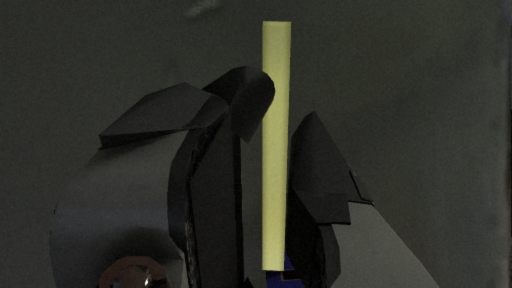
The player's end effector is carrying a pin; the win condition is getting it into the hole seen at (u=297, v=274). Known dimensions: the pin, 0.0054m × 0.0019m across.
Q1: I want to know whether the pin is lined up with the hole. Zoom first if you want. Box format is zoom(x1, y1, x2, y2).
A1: zoom(180, 98, 370, 288)
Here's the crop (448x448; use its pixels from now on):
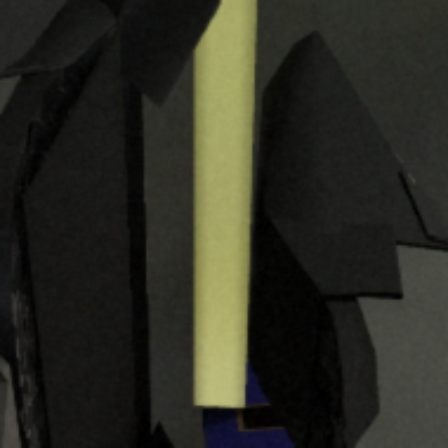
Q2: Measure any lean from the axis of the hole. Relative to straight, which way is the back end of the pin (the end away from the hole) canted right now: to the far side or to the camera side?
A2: Camera side
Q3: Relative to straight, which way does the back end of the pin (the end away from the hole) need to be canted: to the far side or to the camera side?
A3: Far side
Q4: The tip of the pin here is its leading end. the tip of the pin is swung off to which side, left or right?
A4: left
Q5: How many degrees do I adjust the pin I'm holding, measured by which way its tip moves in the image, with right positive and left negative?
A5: 3°
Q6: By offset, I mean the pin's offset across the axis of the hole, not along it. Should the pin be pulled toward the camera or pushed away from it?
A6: pulled
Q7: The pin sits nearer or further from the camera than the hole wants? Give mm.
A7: Further, 2 mm.
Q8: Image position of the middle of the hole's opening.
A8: (278, 416)
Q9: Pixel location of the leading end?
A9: (220, 399)
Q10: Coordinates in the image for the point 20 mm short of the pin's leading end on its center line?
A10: (222, 259)
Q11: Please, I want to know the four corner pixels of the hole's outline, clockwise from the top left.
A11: (241, 407), (311, 403), (315, 424), (244, 429)
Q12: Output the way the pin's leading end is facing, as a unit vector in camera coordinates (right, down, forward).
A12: [0.01, 0.82, 0.57]
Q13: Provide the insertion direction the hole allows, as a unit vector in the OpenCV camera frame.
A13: [0.05, 0.93, 0.37]
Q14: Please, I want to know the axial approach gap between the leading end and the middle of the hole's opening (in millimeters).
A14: 1
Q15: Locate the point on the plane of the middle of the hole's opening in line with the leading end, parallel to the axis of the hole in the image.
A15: (220, 408)
